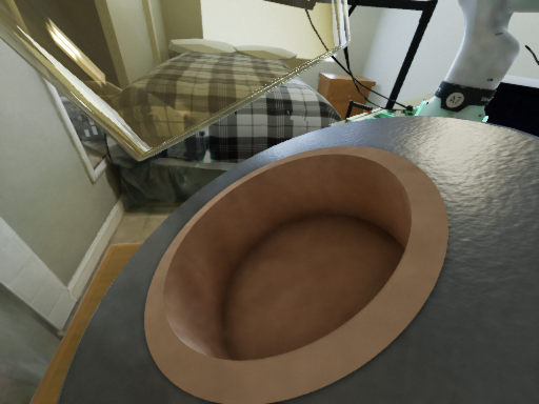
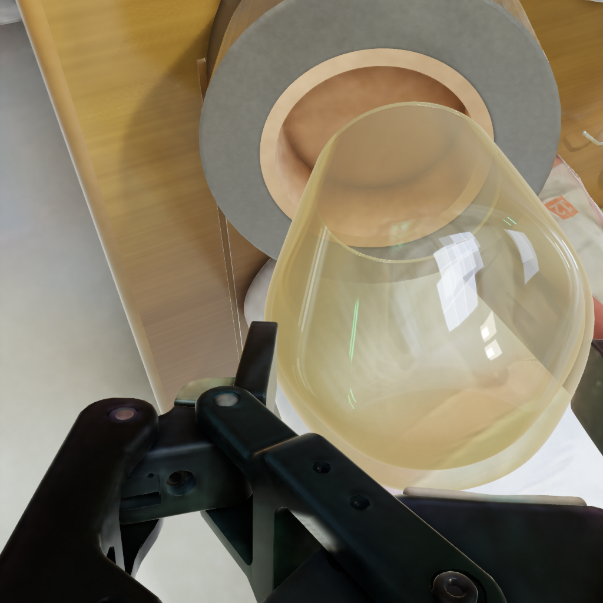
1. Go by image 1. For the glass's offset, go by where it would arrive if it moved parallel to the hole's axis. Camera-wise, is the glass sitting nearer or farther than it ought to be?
farther
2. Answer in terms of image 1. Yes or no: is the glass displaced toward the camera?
No
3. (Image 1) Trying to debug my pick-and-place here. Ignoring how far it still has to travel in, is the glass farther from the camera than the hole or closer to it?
Farther
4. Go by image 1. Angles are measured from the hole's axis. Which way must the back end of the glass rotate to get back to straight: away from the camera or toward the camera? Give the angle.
Toward the camera, 4°
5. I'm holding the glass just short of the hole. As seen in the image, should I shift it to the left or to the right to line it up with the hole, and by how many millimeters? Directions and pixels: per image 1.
To the left, 10 mm
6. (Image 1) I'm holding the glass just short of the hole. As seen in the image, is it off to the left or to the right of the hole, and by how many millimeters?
To the right, 10 mm
